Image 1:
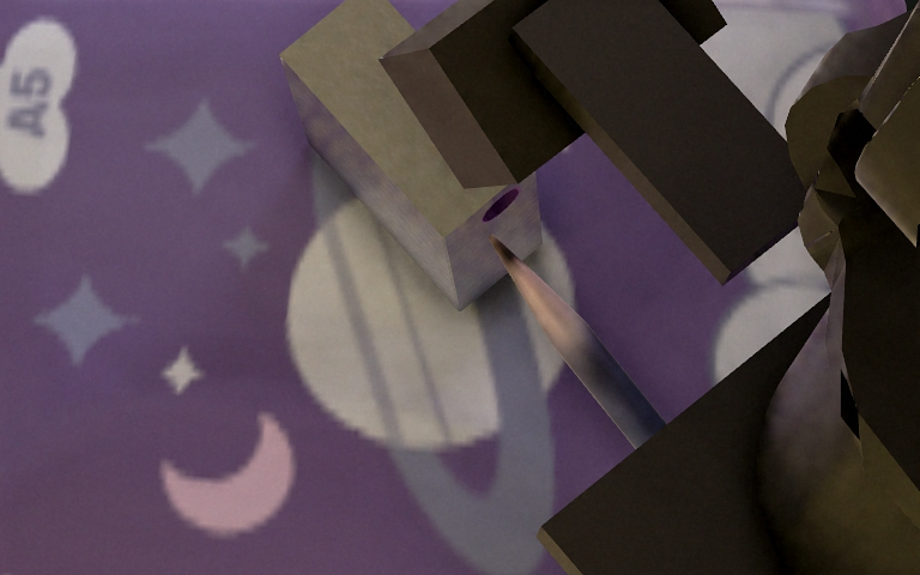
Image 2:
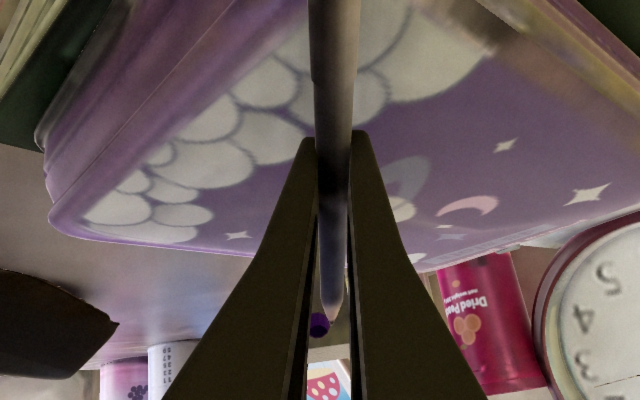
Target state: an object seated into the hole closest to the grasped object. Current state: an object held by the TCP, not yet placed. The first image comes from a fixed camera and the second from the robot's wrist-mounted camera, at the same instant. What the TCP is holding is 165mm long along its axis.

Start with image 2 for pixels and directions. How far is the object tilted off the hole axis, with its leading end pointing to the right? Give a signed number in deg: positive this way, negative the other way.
0
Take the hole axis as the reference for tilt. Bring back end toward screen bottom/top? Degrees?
Toward screen bottom, 11°
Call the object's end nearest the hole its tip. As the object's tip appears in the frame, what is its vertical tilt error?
Tip tilted down
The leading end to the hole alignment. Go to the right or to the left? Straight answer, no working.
Left
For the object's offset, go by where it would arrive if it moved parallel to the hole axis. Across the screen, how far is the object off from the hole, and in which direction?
5.3 mm to the right
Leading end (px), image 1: (490, 235)
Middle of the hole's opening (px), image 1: (501, 205)
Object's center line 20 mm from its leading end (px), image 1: (561, 324)
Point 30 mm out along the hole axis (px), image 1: (613, 328)
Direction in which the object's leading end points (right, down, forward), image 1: [-0.63, -0.78, 0.05]
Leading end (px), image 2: (331, 324)
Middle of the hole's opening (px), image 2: (316, 325)
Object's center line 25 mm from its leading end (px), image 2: (331, 294)
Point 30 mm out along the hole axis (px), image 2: (314, 308)
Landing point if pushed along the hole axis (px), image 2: (331, 325)
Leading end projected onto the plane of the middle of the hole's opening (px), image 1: (478, 222)
